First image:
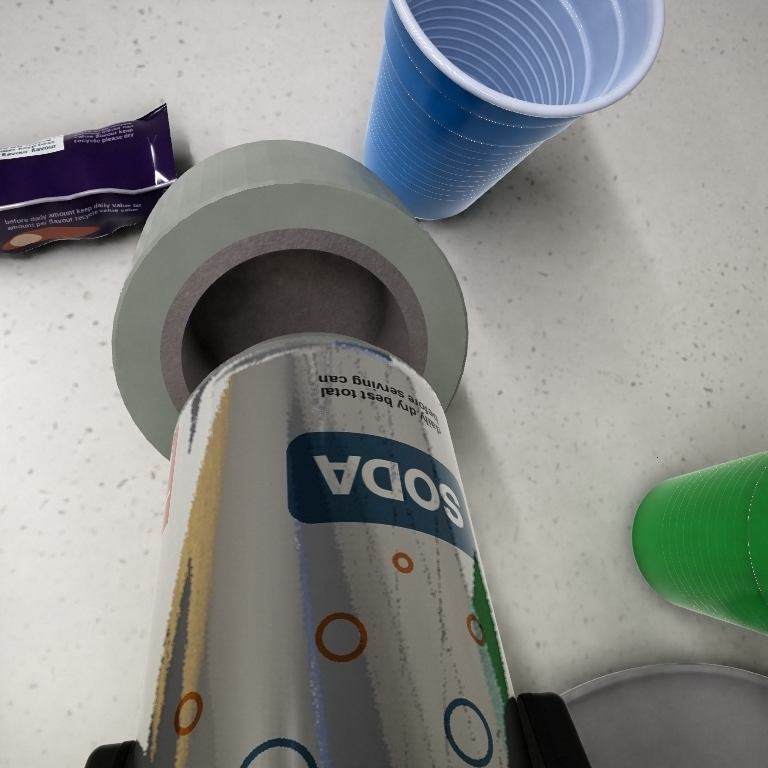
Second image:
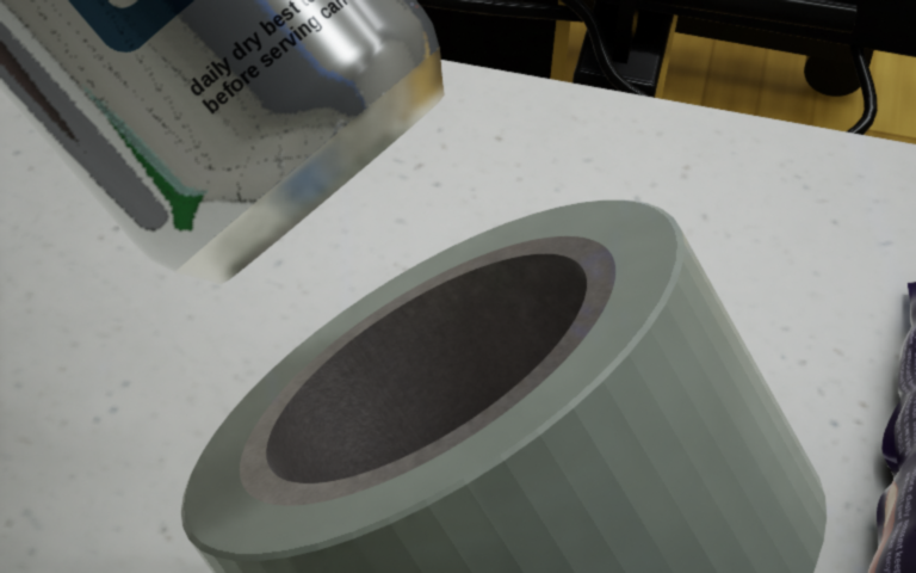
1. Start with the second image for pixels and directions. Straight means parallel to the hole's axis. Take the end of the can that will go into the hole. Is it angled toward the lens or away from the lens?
Toward the lens
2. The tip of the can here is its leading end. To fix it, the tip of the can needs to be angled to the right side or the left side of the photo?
It needs to be angled to the left side.
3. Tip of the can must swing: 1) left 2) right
1
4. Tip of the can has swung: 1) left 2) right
2
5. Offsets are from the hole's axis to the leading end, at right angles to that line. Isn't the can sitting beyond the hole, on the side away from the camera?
No
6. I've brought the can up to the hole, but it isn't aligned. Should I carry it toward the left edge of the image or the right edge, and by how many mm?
The left edge, 2.5 mm
